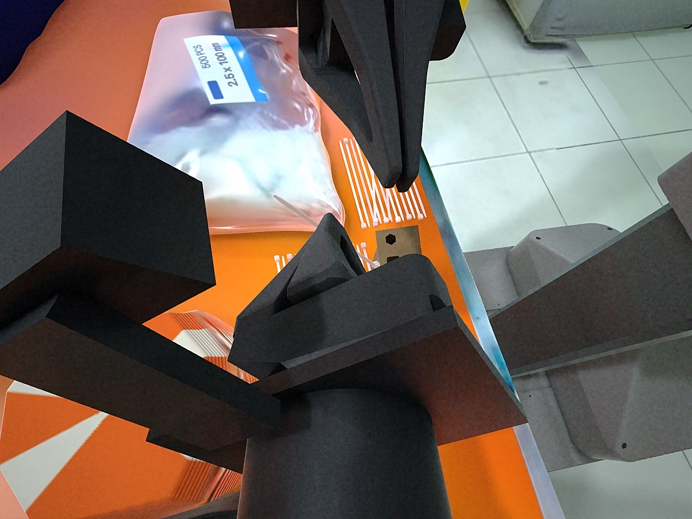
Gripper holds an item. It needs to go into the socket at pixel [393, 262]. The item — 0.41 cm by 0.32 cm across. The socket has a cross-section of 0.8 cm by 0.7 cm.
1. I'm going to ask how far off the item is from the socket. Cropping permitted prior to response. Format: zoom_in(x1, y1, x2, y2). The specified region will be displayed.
zoom_in(320, 210, 420, 310)
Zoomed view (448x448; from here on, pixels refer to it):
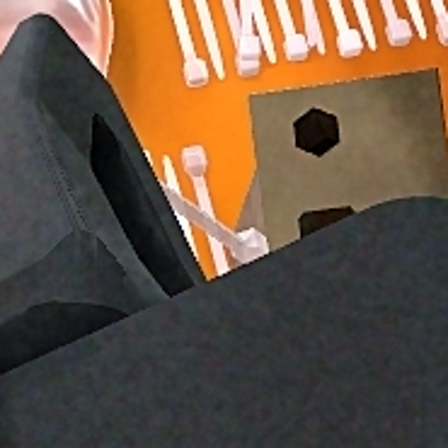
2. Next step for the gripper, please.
Swing the item's back end 19 degrees to the right and 14 degrees toward the bottom of the picture, pivoting on its leading end. Roll it 10 degrees clockwise, as seen from its back end. Move the item 1.0 cm to the right and 0.2 cm toward the top of the picture. Then slide it straight in.
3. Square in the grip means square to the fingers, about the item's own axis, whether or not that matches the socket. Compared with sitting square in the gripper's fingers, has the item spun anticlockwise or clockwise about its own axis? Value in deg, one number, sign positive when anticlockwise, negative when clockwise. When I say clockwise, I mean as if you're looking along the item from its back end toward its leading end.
-4
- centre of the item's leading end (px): [255, 251]
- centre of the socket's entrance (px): [329, 234]
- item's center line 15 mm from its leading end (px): [206, 216]
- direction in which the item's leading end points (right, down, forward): [0.48, 0.31, 0.82]
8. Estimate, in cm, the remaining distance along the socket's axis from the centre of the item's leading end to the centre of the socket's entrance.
Hard to tell from nearly end-on: about 0 to 0.9 cm. A side view would settle it.
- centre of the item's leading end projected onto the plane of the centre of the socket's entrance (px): [259, 253]
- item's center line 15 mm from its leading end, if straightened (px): [244, 243]
